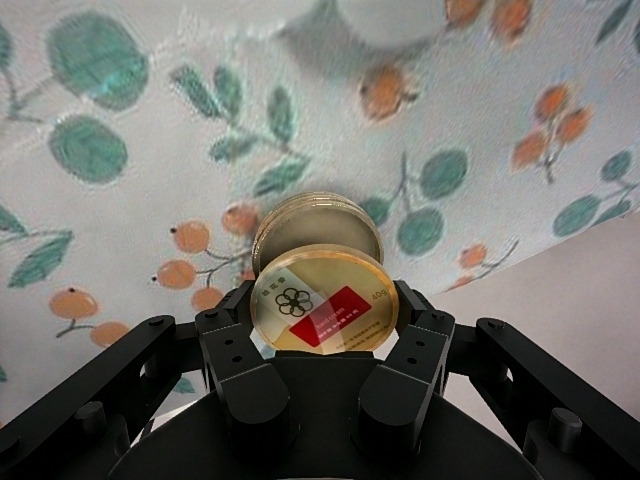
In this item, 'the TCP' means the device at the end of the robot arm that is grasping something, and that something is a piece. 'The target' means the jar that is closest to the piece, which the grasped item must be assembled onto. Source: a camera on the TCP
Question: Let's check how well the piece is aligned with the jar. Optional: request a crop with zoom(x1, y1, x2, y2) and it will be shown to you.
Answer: zoom(170, 140, 480, 450)
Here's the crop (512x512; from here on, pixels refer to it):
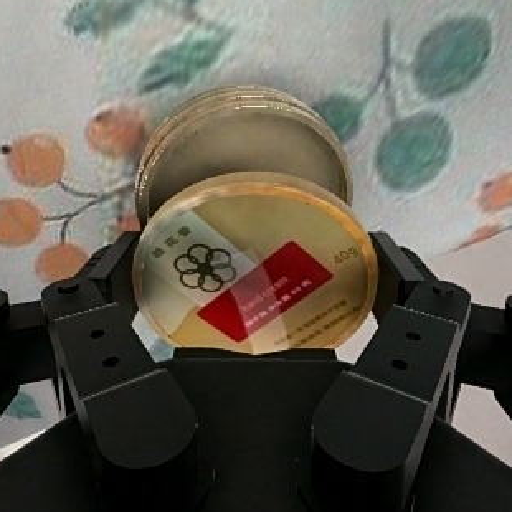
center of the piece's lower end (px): (254, 274)
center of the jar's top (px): (250, 209)
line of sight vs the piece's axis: 42 deg
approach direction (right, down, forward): [-0.18, -0.43, 0.88]
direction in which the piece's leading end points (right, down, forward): [0.01, -0.47, 0.88]
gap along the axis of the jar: 13.4 mm
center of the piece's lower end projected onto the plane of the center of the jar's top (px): (247, 248)
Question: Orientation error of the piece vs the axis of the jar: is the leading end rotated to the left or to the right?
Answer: right
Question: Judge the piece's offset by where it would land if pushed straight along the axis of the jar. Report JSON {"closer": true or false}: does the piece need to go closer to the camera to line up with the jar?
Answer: {"closer": true}
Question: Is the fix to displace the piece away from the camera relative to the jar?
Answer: No
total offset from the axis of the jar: 15.5 mm
